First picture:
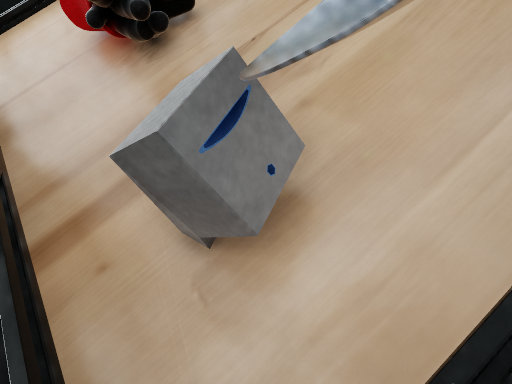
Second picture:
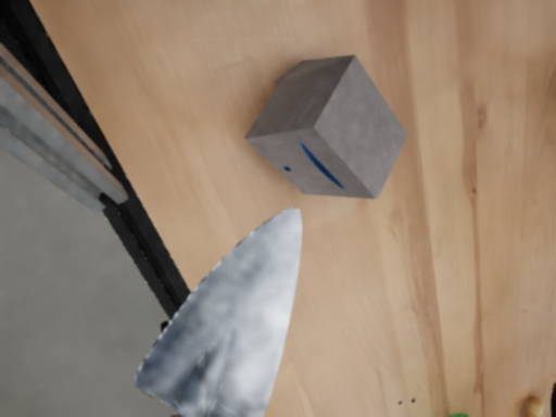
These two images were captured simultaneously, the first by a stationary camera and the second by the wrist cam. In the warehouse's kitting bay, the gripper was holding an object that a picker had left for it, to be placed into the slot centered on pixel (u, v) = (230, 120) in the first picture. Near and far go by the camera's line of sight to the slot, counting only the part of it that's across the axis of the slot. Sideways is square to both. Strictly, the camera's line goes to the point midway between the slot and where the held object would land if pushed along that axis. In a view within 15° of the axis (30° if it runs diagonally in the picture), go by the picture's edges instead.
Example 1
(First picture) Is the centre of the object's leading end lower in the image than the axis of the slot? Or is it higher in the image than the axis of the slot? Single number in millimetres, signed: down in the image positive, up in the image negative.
-10.5
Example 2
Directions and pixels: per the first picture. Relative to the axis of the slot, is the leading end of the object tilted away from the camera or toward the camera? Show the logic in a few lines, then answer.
If it were straight, the object would be seen about 48° from end-on
It's seen about 46° from end-on
Its rear end leans 48 - 46 = 2° toward the camera, so its leading end points away from the camera
Answer: away
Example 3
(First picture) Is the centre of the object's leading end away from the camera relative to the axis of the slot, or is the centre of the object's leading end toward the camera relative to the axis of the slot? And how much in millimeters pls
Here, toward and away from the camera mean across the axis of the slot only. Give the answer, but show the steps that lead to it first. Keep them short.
The first picture: leading end at (241, 73), slot at (230, 120)
The second picture: leading end at (298, 208), slot at (321, 167)
Let g be the gap along the axis, d the offset away from the first picture's camera, and s the offset downward in the first picture
s ≈ -10.5 mm
In the first picture it looks 7.1 mm out along the axis: 0.68 g + 0.73 d + 0.05 s = 7.1
In the second picture it looks 17.4 mm out along the axis: 0.9 g + 0.36 d + 0.24 s = 17.4
Solving: g = 28.6 mm, d = -16.2 mm
Answer: toward, 16.2 mm
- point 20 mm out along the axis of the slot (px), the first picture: (270, 103)
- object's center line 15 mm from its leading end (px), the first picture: (283, 48)
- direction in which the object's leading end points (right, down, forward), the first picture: [-0.65, 0.12, 0.75]
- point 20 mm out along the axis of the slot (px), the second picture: (301, 204)
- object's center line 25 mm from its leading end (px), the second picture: (266, 267)
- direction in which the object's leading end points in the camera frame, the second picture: [0.47, -0.83, 0.31]
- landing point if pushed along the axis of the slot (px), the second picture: (331, 148)
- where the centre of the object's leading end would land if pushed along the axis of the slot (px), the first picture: (182, 107)
